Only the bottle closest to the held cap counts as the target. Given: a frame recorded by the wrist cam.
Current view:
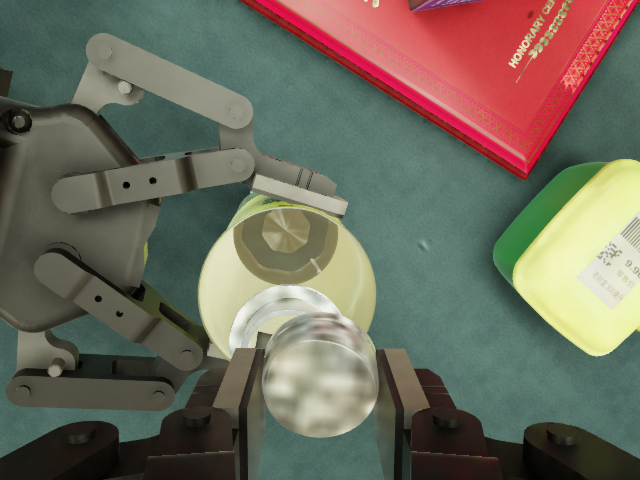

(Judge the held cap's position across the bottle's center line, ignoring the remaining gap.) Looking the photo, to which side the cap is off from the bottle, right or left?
Right

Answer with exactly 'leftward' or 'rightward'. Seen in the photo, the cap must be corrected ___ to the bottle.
leftward

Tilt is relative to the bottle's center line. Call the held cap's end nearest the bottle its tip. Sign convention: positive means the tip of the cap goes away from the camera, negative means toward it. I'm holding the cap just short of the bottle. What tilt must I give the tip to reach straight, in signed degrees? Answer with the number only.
9

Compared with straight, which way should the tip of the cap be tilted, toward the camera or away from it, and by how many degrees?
Away from the camera, 9°

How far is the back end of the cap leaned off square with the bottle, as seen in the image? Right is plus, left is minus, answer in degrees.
-5°

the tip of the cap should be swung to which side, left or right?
left

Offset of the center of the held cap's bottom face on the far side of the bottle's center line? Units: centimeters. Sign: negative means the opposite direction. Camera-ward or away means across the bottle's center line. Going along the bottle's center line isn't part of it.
0.08

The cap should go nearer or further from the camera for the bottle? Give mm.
Nearer, 0.8 mm.
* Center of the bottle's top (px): [289, 356]
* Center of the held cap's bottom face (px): [320, 362]
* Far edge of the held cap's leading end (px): [326, 410]
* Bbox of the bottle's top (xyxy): [240, 309, 338, 402]
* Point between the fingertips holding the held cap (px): [320, 397]
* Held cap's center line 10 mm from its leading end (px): [320, 384]
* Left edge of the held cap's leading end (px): [264, 367]
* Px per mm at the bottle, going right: 4.0
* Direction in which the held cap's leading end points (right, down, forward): [0.00, -0.34, 0.94]
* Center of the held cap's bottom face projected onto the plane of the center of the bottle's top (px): [319, 355]
